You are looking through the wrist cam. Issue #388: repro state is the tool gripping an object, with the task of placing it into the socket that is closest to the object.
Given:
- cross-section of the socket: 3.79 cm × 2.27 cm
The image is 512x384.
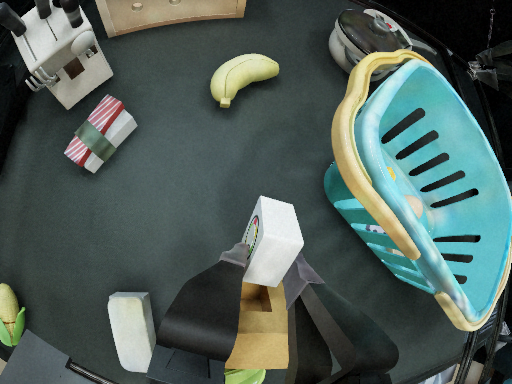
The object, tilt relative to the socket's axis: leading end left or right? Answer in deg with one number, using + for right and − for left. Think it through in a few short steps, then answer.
Leading end at [257, 262]
30 mm back along its center line: [275, 227]
If it were straight, that would be at [267, 219]
The difference has a component of 9.7 px right
At about 1.76 px/mm, that's 9.7 / 1.76 = 5.5 mm
Its tail end leans asin(5.5 / 30) = 11° that way, so its leading end points left
Answer: -11

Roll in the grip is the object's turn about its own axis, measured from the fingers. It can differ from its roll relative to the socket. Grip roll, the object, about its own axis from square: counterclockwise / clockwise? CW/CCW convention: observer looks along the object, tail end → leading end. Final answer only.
Counterclockwise

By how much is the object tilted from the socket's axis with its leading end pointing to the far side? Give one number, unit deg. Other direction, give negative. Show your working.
If it were straight, the object would be seen about 58° from end-on
It's seen about 47° from end-on
Its tail end leans 58 - 47 = 11° to the near side, so its leading end points to the far side
Answer: 11

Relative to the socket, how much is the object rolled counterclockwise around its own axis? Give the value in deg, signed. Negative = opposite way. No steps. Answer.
-1

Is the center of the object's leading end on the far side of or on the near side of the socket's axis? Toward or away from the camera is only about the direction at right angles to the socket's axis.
Near side

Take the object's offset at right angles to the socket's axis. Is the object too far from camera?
No

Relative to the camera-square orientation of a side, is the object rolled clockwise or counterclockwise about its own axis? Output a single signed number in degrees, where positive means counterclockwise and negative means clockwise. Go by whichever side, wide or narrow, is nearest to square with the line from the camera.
21
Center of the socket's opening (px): [254, 293]
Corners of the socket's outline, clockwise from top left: [237, 277], [265, 279], [272, 312], [240, 310]
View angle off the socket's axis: 50 degrees
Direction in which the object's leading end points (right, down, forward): [-0.33, 0.83, 0.46]
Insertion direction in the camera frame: [-0.18, 0.95, 0.26]
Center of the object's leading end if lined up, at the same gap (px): [263, 254]
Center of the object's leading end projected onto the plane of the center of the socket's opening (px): [248, 303]
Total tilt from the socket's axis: 16 degrees
